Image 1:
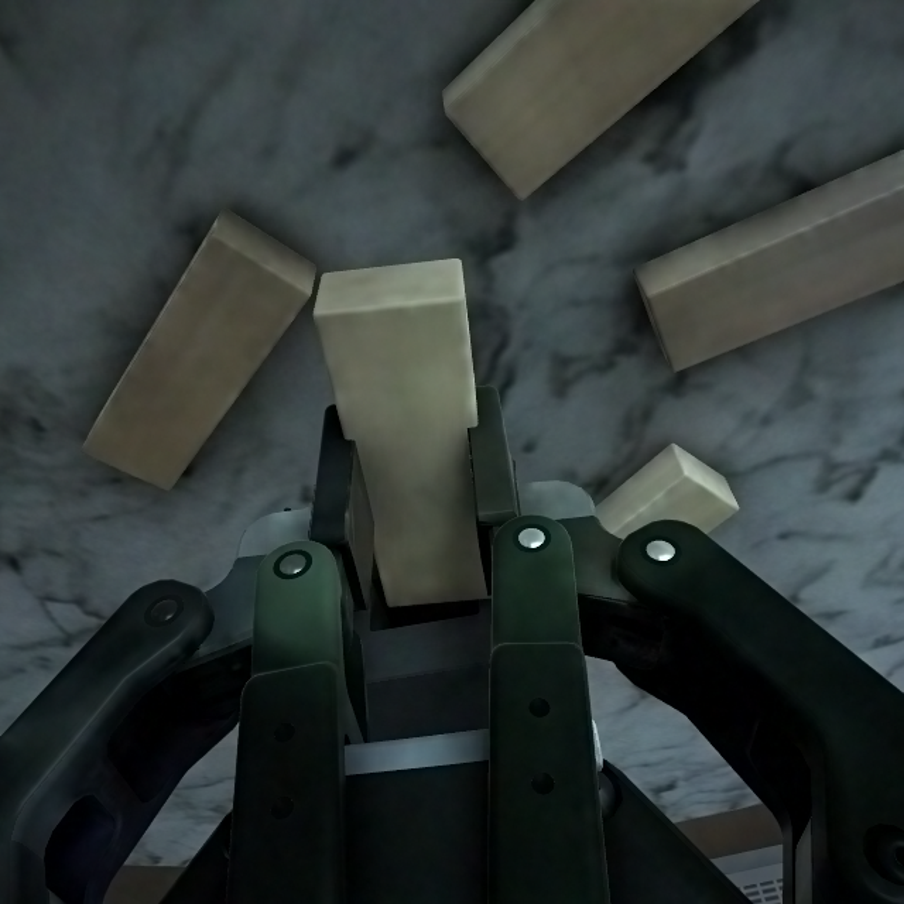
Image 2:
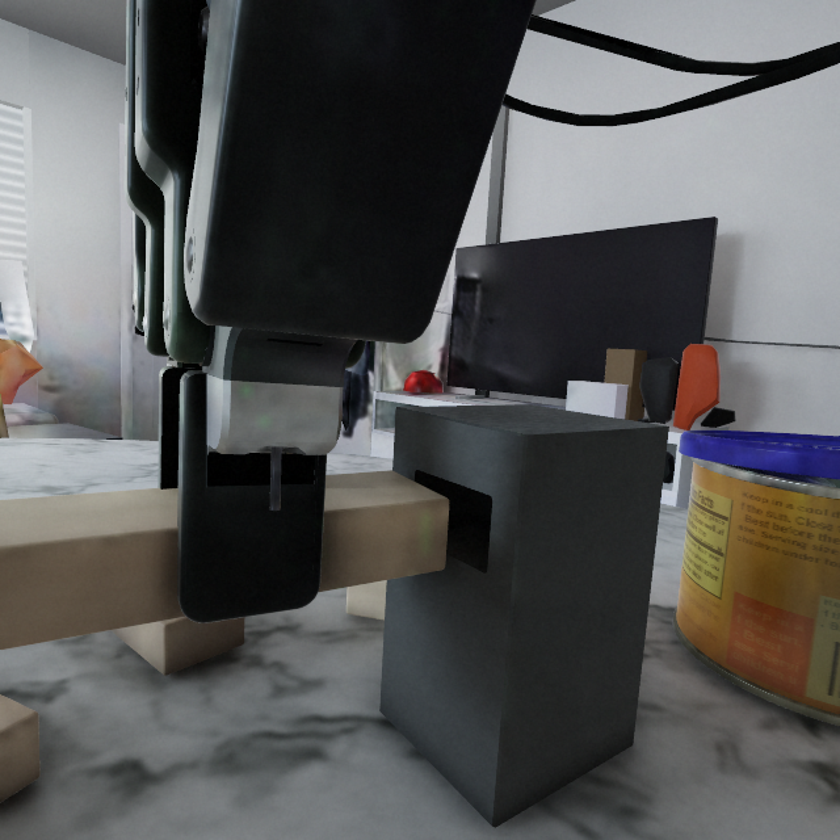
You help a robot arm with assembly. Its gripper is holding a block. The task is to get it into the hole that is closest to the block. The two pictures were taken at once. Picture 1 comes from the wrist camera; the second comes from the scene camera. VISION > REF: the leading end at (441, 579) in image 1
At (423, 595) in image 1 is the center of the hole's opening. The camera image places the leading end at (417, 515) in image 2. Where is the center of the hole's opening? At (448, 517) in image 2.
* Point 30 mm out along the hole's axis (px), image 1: (390, 507)
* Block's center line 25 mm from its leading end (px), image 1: (427, 501)
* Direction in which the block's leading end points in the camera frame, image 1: [0.11, 0.76, 0.64]
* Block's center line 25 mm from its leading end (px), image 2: (304, 529)
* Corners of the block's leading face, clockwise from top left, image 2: (392, 469), (451, 498), (446, 570), (389, 530)
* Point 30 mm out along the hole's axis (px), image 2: (317, 538)
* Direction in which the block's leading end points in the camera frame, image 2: [0.87, -0.02, 0.50]
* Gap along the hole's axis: 4.1 mm
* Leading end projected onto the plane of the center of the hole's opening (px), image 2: (433, 513)
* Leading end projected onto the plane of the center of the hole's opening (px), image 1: (445, 590)
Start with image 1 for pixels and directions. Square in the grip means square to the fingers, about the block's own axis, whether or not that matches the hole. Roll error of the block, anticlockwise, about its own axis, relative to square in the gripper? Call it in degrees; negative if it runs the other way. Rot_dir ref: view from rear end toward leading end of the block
-1
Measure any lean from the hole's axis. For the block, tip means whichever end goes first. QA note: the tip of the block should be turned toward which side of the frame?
Right
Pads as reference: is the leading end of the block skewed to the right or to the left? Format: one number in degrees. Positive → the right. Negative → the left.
0
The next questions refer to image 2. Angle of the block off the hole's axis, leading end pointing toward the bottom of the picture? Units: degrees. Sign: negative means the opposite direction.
1
